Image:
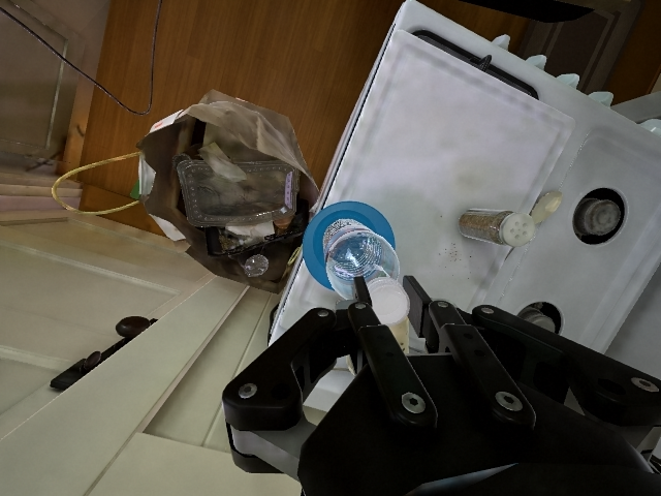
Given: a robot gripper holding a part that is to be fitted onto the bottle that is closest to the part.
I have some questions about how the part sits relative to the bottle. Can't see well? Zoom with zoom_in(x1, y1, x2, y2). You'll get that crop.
zoom_in(320, 240, 430, 350)
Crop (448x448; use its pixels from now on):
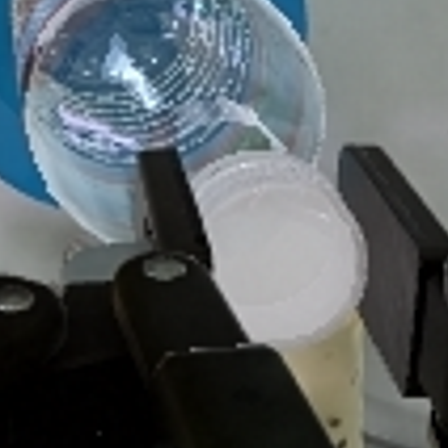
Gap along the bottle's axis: 9.9 mm
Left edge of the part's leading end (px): (168, 235)
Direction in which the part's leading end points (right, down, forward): [0.01, -0.15, 0.99]
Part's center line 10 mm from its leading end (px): (271, 257)

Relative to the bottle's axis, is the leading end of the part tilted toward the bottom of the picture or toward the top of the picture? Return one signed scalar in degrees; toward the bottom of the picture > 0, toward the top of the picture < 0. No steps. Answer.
2
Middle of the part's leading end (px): (258, 235)

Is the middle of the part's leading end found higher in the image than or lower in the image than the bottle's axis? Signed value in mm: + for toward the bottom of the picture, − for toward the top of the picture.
4.2

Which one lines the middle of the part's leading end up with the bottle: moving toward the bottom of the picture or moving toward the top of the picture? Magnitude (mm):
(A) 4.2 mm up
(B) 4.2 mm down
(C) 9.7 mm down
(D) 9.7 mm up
A
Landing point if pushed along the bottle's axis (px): (242, 213)
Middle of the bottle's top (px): (226, 190)
